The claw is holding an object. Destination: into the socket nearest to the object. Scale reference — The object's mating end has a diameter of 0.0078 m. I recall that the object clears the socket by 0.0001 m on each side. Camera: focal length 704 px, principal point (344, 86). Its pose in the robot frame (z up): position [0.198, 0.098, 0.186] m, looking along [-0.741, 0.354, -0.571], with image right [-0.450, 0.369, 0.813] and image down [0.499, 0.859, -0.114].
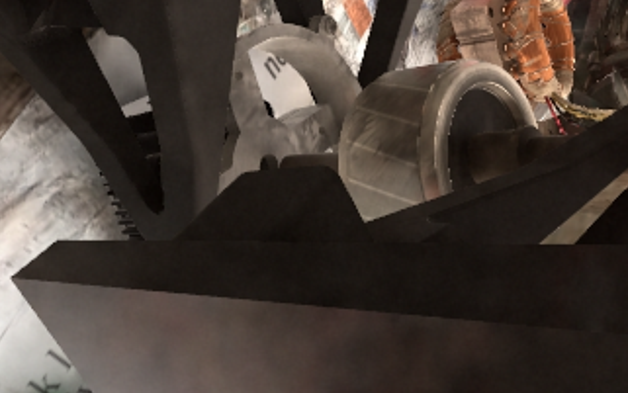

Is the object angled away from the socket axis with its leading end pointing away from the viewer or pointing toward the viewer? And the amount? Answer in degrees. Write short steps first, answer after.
Leading end at (289, 168)
50 mm back along its center line: (429, 161)
If it were straight, that would be at (446, 158)
The difference has a component of 15.0 px toward the viewer
At about 1.95 px/mm, that's 15.0 / 1.95 = 7.7 mm
Its rear end leans asin(7.7 / 50) = 9° that way, so its leading end points away from the viewer
Final answer: 9° away

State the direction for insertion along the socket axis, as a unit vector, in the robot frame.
[0.00, 0.00, -1.00]

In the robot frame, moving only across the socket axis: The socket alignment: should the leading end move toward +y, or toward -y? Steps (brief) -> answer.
Move toward the bottom of the picture ≈ -0.5 mm, along [0.55, 0.84, 0.00]
Move away from the viewer ≈ -3.7 mm, along [-0.84, 0.55, 0.00]
y: -0.5 × 0.84 + -3.7 × 0.55 = -2.5 mm
Final answer: -y

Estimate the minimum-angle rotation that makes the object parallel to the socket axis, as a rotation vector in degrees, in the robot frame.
[-4, -8, 0]

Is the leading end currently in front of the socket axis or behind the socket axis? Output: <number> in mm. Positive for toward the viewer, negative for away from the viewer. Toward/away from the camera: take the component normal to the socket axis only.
-3.7

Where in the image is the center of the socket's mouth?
(269, 168)

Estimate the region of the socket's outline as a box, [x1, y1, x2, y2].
[259, 153, 278, 182]

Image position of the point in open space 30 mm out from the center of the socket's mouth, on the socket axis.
(355, 162)

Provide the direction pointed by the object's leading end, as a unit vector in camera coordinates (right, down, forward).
[-0.71, 0.11, 0.69]

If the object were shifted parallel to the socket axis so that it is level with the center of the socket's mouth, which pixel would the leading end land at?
(278, 169)
